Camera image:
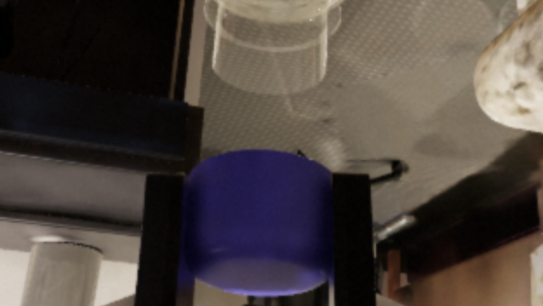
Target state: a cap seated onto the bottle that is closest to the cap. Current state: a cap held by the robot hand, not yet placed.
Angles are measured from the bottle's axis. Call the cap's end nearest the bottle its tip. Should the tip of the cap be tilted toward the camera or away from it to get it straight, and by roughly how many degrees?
Toward the camera, 7°
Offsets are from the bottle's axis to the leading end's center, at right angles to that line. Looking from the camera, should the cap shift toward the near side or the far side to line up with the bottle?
Far side
